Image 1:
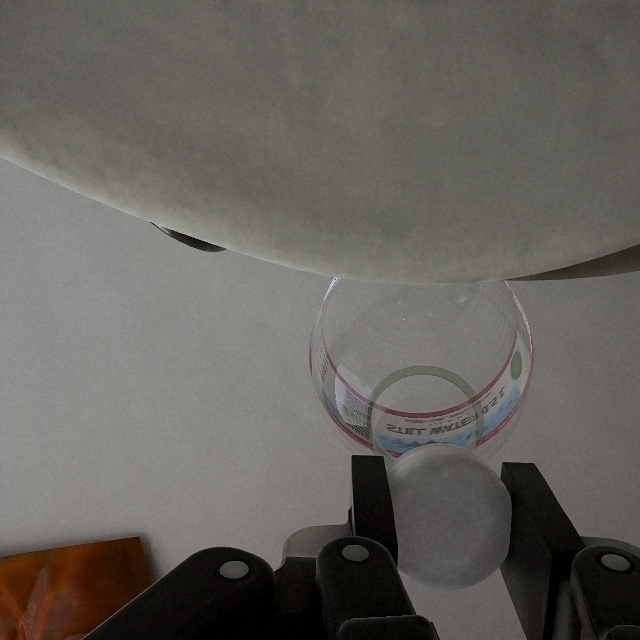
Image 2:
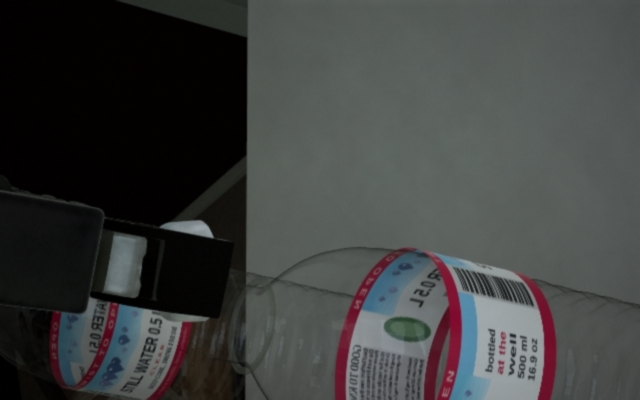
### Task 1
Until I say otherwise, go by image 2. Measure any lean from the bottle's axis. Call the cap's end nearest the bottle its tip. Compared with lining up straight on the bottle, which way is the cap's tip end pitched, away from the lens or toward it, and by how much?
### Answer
Toward the lens, 5°
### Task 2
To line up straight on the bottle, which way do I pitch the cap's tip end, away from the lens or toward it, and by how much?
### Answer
Away from the lens, 5°
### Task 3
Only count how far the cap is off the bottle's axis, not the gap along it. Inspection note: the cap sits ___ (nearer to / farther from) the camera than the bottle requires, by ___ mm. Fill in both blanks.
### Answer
Farther from, 3.6 mm
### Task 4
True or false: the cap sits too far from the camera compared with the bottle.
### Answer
True
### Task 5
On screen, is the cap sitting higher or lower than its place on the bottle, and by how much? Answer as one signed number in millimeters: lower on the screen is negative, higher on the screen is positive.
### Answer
+12.6 mm
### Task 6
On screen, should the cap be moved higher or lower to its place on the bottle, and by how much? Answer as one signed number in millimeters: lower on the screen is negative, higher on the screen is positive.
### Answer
-12.6 mm
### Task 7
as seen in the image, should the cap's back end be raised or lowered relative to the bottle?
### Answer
it should be raised.
